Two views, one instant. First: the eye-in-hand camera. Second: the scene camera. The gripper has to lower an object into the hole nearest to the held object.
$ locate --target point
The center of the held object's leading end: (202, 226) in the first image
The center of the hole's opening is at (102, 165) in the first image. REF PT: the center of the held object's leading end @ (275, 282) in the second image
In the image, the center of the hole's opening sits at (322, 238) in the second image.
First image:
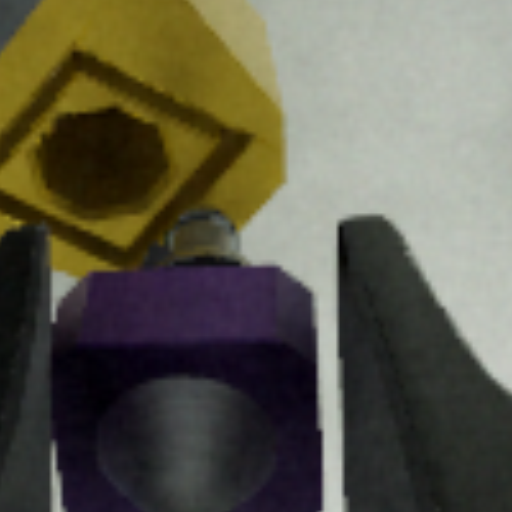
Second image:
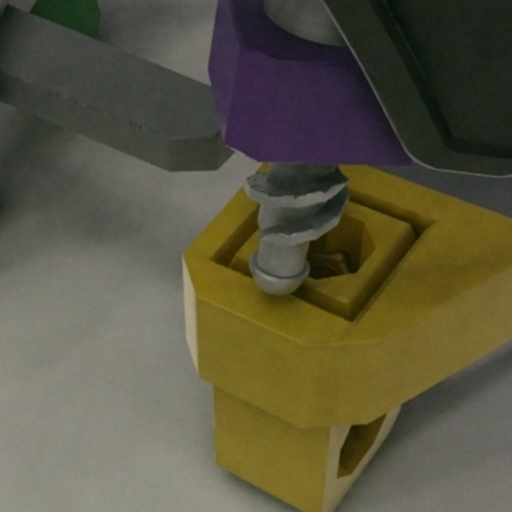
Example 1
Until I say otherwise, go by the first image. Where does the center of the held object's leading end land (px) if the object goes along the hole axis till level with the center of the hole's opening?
(200, 212)

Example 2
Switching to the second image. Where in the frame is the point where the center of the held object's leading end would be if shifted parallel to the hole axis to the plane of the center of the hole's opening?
(275, 295)

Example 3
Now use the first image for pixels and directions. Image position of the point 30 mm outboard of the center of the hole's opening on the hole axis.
(118, 392)

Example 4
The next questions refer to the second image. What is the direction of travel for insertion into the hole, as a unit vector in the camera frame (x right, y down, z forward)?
[0.13, 0.65, 0.75]

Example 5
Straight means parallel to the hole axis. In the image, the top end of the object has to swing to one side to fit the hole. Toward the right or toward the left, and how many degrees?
Toward the left, 8°

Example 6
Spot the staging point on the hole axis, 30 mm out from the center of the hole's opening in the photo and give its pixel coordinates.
(338, 30)

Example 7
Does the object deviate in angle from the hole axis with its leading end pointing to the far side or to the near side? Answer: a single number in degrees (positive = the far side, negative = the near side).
-8

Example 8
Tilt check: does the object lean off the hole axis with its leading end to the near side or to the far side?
near side

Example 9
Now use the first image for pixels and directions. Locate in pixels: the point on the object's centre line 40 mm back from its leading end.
(183, 493)

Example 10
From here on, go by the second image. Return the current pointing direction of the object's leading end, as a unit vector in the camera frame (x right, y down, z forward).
[-0.04, 0.73, 0.68]

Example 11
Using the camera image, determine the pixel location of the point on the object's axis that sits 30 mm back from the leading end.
(328, 50)

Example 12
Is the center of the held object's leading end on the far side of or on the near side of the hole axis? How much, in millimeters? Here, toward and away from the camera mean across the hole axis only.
near side, 10 mm

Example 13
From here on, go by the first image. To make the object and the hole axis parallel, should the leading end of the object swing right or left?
left

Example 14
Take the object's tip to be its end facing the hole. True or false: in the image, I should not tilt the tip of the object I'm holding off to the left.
False
